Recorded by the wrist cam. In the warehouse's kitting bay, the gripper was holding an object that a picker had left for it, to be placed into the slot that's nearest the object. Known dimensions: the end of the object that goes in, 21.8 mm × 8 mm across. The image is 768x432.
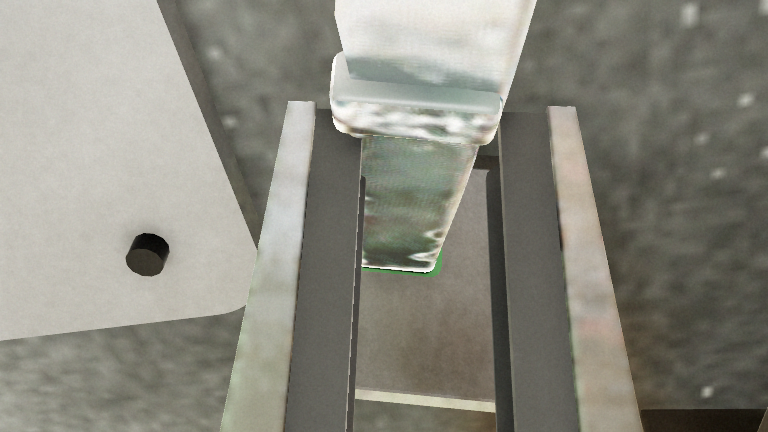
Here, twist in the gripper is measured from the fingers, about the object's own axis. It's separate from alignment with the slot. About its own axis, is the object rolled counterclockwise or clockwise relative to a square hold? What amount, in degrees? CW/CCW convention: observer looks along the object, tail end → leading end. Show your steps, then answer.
Across its leading end, its midline runs from [356, 253] to [433, 260]
Square in the fingers, that would run from [356, 255] to [433, 258]
So it's rolled about 3° clockwise
So: clockwise, 3 degrees

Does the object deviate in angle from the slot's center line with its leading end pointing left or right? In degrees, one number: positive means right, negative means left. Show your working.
Leading end at [395, 257]
50 mm back along its center line: [402, 199]
If it were straight, that would be at [400, 198]
The difference has a component of 2.5 px right
At about 4.85 px/mm, that's 2.5 / 4.85 = 0.5 mm
Its tail end leans asin(0.5 / 50) = 1° that way, so its leading end points left
So: -1

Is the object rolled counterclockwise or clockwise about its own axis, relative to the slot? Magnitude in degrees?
counterclockwise, 1 degree

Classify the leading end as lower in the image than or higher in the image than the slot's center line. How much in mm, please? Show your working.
Leading end at [395, 257], slot at [396, 254]
Gap along the axis ≈ 25.1 mm
Pushed straight in, it lands at [393, 277]
Its miss has a component of 22.4 px down in the image
Scale that way ≈ 3.22 px/mm
Offset = 22.4 / 3.22 = 7.0 mm
So: lower, 7.0 mm
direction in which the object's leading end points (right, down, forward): [-0.02, 0.29, 0.96]
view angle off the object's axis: 14 degrees
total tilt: 1 degree
